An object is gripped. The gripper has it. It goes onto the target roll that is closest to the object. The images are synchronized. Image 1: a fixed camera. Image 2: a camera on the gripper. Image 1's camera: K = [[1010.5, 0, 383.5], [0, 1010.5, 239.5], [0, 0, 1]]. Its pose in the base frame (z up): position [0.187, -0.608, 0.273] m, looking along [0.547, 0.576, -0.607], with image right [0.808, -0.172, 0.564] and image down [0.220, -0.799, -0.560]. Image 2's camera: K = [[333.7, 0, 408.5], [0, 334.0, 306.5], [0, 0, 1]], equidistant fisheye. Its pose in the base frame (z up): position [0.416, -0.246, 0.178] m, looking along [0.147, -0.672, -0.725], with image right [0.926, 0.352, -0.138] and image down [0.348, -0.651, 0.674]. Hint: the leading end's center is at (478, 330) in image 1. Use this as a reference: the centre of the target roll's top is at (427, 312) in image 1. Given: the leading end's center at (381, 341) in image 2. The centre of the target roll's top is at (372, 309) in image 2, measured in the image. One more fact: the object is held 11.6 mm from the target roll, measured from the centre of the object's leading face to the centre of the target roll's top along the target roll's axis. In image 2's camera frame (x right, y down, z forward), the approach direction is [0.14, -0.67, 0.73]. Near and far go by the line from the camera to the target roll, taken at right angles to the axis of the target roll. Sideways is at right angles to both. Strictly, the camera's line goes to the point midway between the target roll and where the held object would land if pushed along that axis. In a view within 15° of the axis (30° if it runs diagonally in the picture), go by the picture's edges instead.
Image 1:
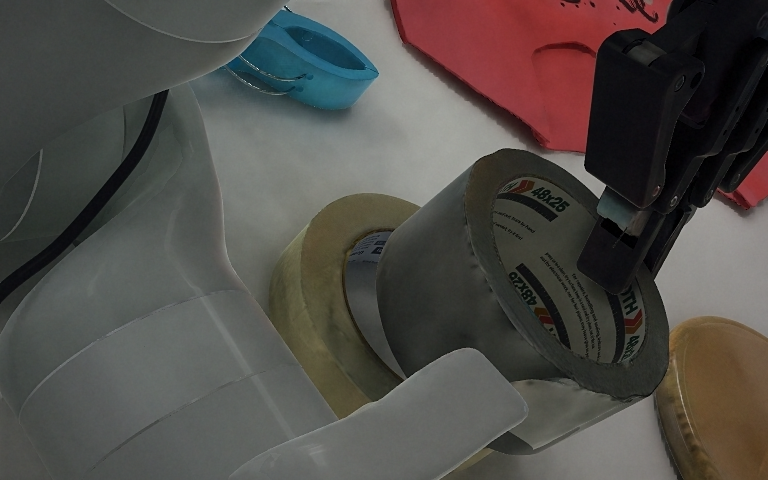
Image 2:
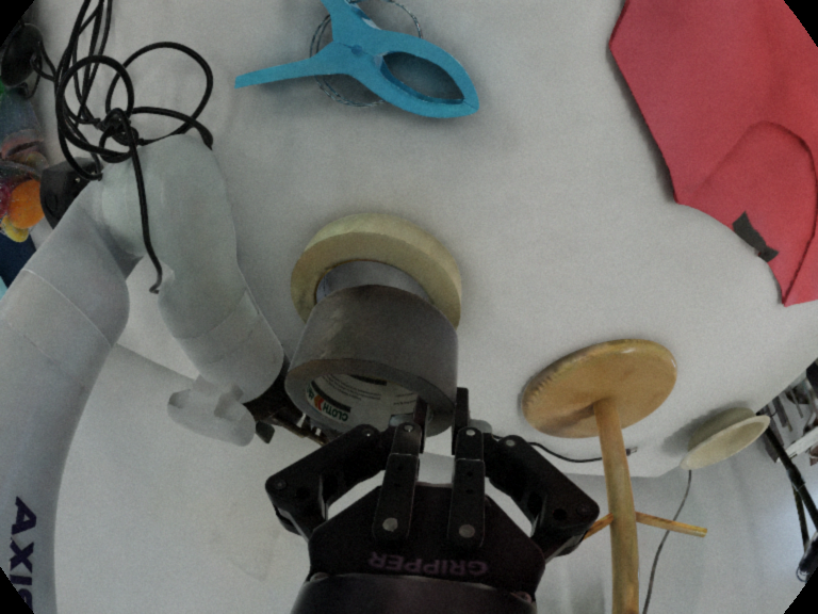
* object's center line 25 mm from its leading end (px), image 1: (522, 299)
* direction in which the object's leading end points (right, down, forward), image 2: [0.12, -0.72, 0.68]
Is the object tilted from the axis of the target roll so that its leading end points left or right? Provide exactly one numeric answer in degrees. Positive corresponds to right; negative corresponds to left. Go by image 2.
-2
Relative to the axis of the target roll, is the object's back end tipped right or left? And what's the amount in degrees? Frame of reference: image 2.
2° right
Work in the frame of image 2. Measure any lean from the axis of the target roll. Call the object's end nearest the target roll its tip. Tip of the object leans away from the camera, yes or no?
No
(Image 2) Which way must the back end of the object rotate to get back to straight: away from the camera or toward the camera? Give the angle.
Toward the camera, 3°
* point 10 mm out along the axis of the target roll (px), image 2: (368, 320)
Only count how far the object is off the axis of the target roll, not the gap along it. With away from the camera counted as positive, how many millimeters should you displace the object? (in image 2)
-14.1 mm
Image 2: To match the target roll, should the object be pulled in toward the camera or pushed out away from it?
Pulled in
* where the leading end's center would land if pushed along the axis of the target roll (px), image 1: (460, 345)
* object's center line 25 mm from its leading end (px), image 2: (375, 372)
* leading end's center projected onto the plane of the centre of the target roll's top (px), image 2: (385, 328)
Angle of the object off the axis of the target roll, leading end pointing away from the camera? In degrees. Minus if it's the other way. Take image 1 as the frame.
0
